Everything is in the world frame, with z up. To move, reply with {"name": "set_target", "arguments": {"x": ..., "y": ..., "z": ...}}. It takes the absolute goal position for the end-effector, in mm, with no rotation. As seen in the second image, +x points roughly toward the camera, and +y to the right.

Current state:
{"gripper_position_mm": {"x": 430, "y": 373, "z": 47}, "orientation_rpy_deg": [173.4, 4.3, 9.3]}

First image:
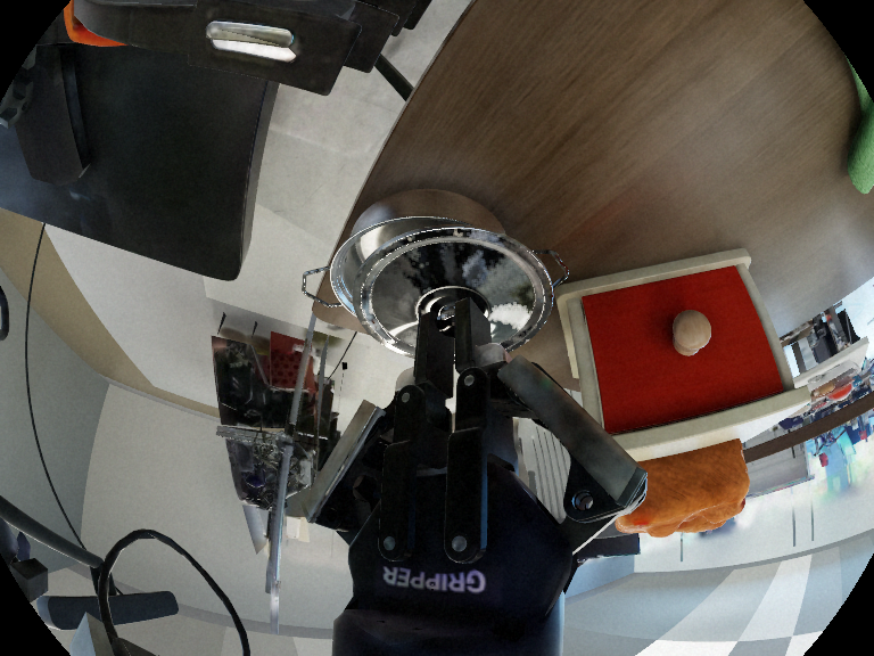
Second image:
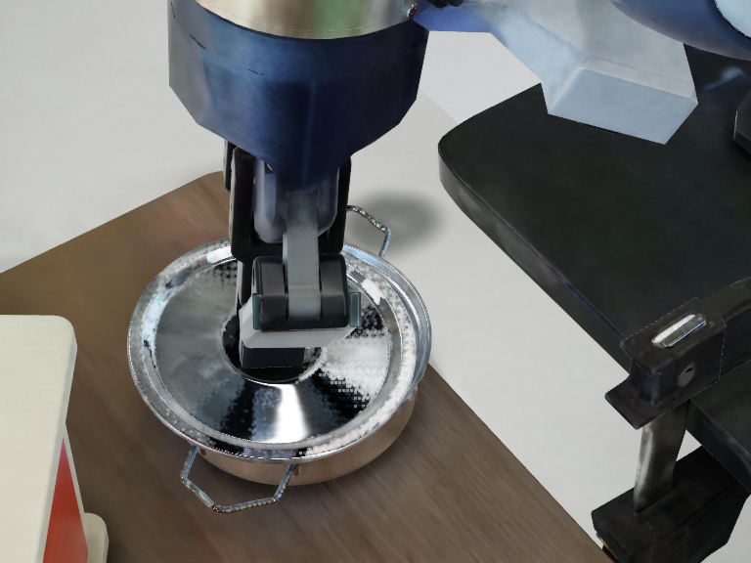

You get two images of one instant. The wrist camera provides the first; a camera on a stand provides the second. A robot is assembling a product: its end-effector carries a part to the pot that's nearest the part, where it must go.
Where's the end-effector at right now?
{"x": 430, "y": 373, "z": 47}

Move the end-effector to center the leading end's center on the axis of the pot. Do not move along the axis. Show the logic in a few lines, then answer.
Now at {"x": 430, "y": 373, "z": 47}
Move by {"x": -13, "y": 4, "z": 0}
x: 430 - 13 = 417
y: 373 + 4 = 377
z: 47 + 0 = 47
So: {"name": "set_target", "arguments": {"x": 417, "y": 377, "z": 47}}
